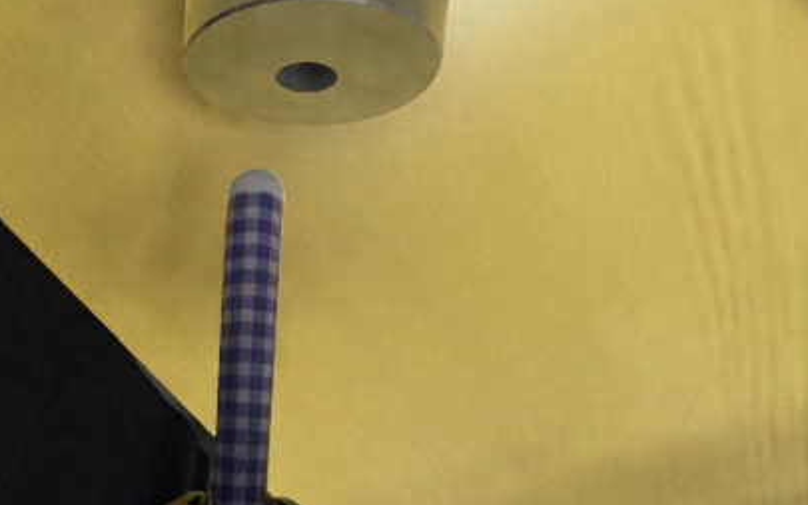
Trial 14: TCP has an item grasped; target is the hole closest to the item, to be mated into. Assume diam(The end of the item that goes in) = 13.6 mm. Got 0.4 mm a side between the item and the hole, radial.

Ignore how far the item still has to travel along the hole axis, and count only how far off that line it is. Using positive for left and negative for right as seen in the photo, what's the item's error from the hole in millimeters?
+9.7 mm

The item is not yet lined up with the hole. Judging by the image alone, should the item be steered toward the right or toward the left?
Toward the right

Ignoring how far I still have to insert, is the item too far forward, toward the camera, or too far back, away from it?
It's too far forward.

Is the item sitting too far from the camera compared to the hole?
No

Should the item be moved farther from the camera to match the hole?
Yes

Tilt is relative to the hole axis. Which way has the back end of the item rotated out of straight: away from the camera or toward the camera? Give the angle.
Toward the camera, 14°

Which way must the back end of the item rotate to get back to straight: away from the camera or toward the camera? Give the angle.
Away from the camera, 14°

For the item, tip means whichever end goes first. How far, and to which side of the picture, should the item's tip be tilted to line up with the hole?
2° to the right

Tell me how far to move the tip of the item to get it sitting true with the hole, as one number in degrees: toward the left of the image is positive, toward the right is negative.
-2°
